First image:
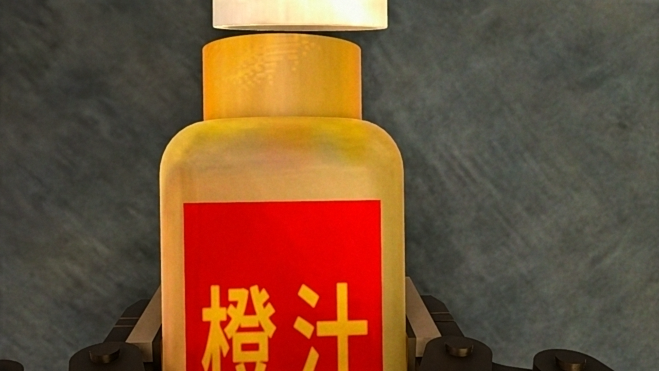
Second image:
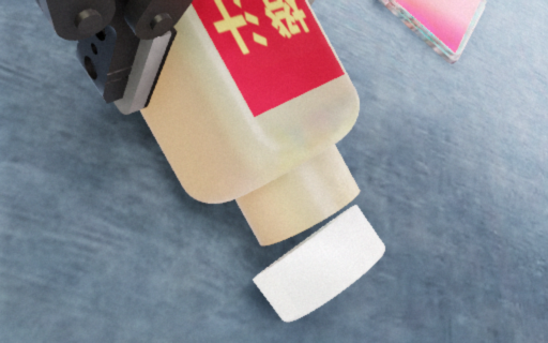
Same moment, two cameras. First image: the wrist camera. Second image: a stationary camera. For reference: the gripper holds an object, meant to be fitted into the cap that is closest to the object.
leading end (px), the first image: (282, 51)
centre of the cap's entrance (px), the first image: (300, 28)
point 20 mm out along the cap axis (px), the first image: (301, 115)
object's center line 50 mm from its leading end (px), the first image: (285, 275)
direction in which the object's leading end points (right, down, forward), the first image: [-0.01, -1.00, -0.01]
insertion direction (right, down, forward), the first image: [0.00, -0.98, -0.21]
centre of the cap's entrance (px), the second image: (304, 241)
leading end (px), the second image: (309, 216)
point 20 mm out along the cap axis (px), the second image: (267, 189)
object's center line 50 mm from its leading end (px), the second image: (230, 74)
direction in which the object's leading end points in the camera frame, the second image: [0.48, 0.87, 0.04]
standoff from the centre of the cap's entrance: 0.005 m
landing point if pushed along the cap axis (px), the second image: (319, 230)
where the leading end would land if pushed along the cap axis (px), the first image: (282, 27)
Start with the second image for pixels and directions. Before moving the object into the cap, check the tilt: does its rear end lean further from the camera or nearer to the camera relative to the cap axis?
nearer
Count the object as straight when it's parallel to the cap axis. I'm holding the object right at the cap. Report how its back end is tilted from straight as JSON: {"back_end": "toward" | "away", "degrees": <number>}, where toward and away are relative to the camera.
{"back_end": "toward", "degrees": 10}
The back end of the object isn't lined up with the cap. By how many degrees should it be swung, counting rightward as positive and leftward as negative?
-7°
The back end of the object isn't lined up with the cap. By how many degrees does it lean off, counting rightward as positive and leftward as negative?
+7°
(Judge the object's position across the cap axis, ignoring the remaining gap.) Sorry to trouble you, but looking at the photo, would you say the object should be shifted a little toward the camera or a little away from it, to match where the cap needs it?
away
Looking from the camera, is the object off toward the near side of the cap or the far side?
Near side
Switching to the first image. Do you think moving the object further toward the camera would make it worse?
Yes
